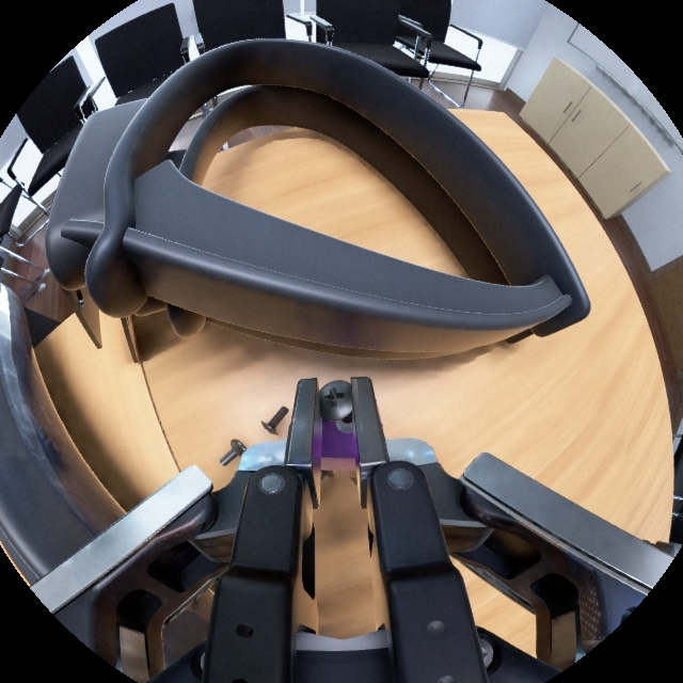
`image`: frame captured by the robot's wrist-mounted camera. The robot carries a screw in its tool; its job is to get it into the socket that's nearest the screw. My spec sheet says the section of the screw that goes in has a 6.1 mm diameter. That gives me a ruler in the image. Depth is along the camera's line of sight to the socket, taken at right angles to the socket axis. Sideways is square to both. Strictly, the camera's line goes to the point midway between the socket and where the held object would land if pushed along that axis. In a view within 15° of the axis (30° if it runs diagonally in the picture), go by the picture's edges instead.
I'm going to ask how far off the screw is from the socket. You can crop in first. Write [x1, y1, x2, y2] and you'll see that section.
[300, 370, 410, 480]
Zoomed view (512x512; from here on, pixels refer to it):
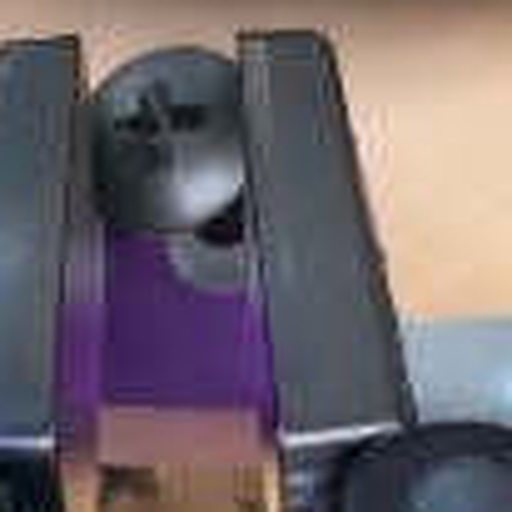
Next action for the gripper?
Tilt the screw's back end 6° to the right, pivoting on its leading end. Move the screw 7 mm away from the viewer. Then guide it straight in.
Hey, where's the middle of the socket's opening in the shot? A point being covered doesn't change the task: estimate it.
(225, 235)
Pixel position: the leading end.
(231, 218)
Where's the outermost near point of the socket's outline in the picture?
(248, 280)
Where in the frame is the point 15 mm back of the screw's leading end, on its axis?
(171, 144)
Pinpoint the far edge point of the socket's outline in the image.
(203, 191)
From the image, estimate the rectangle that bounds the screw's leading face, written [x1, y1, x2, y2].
[196, 184, 267, 253]
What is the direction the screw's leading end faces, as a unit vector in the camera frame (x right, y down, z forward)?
[0.31, 0.58, 0.75]
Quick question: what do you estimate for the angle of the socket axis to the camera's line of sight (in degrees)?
24°
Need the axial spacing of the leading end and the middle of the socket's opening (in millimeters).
18 mm
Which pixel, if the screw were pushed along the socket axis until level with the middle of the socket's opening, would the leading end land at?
(267, 289)
